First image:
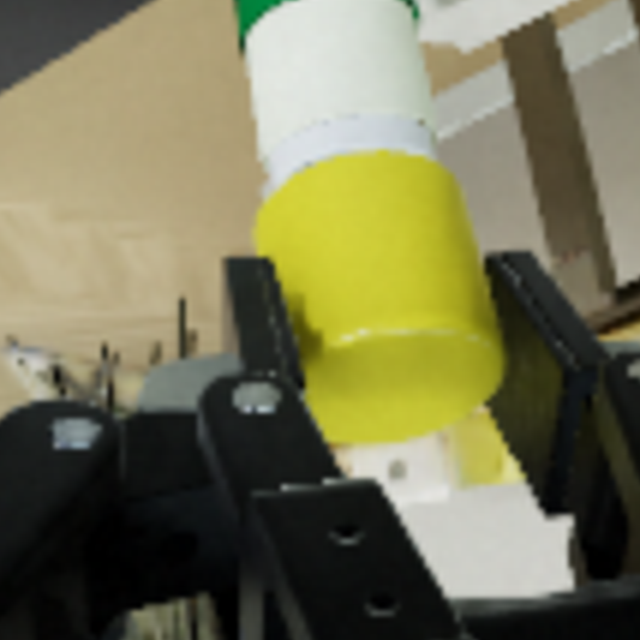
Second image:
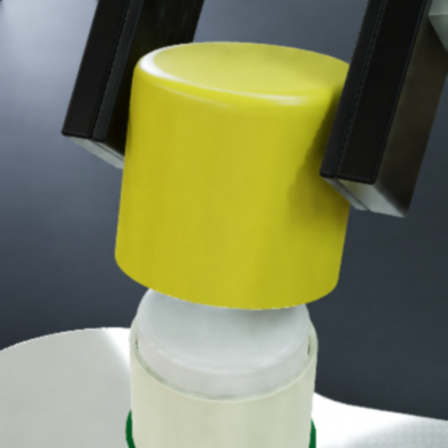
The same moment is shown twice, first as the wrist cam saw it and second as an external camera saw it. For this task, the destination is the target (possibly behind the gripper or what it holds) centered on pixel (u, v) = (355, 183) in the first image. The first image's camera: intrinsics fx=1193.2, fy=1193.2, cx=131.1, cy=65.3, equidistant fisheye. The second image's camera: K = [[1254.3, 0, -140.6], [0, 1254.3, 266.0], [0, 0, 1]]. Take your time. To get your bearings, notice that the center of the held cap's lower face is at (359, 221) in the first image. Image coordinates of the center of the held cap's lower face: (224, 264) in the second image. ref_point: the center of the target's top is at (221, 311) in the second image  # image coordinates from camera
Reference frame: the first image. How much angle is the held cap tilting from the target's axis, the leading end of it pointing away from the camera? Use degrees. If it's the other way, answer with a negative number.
17.6
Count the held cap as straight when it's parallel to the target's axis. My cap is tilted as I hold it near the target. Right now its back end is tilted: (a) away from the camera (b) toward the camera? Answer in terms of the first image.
b
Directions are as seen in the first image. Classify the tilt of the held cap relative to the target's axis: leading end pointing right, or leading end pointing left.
left
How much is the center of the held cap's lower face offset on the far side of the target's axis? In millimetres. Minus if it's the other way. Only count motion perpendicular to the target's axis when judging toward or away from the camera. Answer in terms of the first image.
-2.4
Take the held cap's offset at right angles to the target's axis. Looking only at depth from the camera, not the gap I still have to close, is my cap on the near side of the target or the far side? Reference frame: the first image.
It's on the near side.
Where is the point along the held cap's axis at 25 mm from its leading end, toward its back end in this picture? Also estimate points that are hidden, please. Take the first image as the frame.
(389, 366)
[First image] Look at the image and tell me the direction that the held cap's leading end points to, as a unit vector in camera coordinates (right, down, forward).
[-0.04, -0.68, 0.73]
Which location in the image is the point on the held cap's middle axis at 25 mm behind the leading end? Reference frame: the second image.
(245, 97)
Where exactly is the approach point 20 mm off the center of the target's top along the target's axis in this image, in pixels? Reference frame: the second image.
(223, 202)
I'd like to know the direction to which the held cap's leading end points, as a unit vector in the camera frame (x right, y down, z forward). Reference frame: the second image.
[0.00, 0.92, 0.40]
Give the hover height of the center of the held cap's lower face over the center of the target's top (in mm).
7.1 mm
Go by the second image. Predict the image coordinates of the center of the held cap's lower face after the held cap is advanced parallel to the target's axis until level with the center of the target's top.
(223, 301)
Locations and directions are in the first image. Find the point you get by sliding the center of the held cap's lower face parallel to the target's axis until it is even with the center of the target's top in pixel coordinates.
(353, 177)
